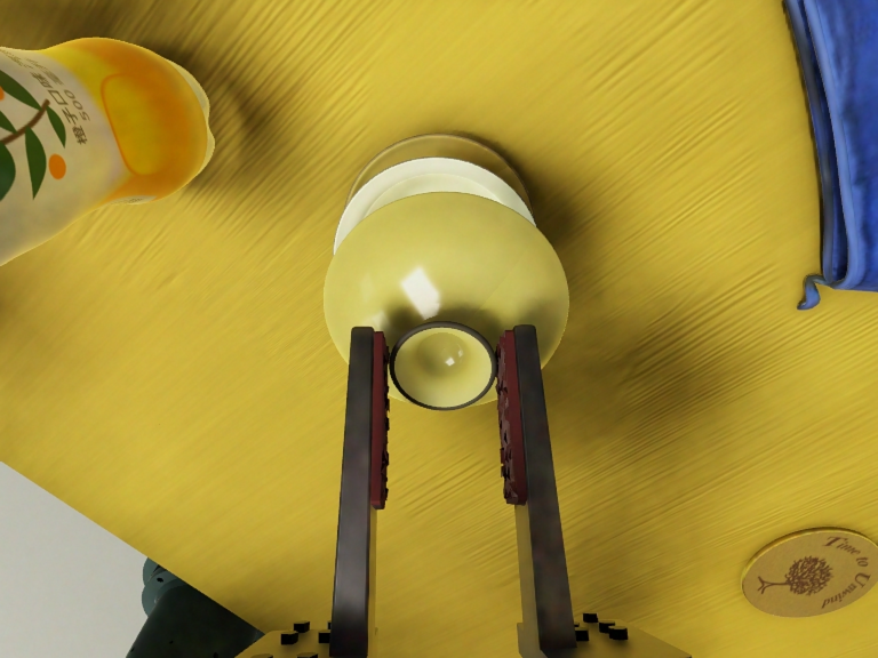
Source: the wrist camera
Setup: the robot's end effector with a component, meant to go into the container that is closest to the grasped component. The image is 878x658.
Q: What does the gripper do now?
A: Tilt the component's back end 3.3° toward the camera, pivoting on its leading end. Shift the component 0.45 cm left and 0.97 cm away from the camera. Then slide it straight in.
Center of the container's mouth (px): (437,265)
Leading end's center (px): (445,311)
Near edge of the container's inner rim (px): (446,161)
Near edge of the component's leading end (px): (458,191)
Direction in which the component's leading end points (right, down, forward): [0.03, -0.51, 0.86]
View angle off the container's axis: 20.4°
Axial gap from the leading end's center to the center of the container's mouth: 6.55 cm
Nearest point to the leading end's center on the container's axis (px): (428,337)
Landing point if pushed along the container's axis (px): (449,244)
